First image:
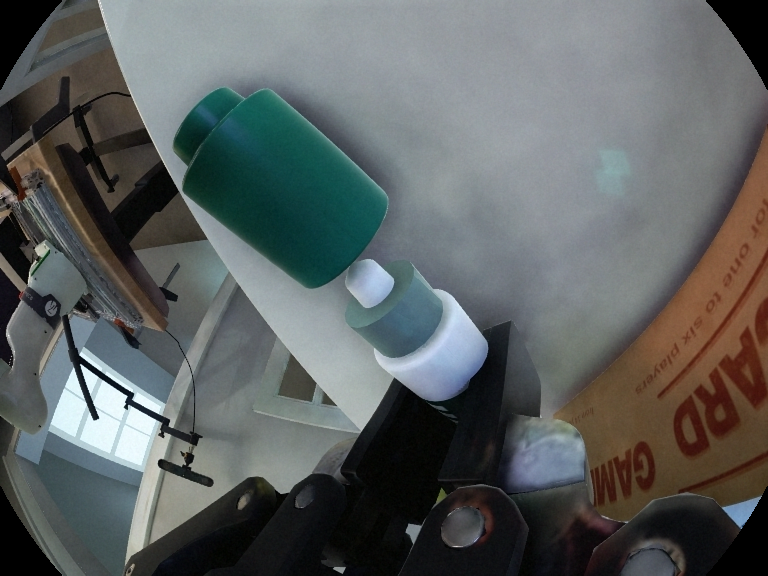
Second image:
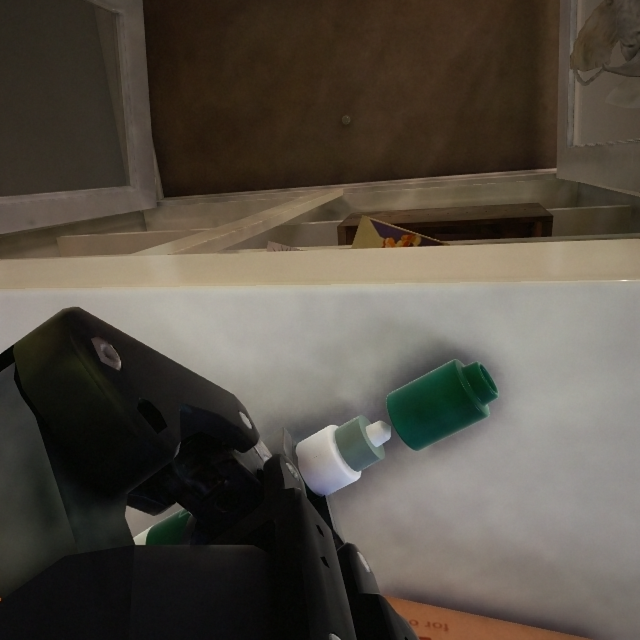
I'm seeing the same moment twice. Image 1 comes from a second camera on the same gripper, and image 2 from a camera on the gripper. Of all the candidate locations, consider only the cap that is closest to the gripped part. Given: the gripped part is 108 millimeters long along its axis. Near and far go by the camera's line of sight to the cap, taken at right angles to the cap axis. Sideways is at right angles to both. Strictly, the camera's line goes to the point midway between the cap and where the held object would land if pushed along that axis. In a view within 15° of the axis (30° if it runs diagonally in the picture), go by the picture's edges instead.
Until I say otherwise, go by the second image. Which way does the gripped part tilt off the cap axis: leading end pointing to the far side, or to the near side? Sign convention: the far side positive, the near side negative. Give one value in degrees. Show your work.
Leading end at (390, 426)
50 mm back along its center line: (259, 497)
If it were straight, that would be at (268, 489)
The difference has a component of 12.2 px to the near side
At about 1.94 px/mm, that's 12.2 / 1.94 = 6.3 mm
Its tail end leans asin(6.3 / 50) = 7° that way, so its leading end points to the far side
Final answer: 7

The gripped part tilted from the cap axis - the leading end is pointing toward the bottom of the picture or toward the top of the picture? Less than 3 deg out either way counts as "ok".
ok
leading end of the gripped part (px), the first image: (350, 263)
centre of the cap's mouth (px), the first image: (343, 238)
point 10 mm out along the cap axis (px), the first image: (387, 276)
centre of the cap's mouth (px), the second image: (403, 422)
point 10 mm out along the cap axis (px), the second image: (376, 435)
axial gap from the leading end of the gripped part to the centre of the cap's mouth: 3.3 mm
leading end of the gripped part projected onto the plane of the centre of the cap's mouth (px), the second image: (400, 421)
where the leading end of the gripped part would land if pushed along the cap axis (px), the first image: (334, 251)

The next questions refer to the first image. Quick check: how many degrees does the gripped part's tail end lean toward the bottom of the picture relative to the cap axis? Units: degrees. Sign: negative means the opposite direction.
6
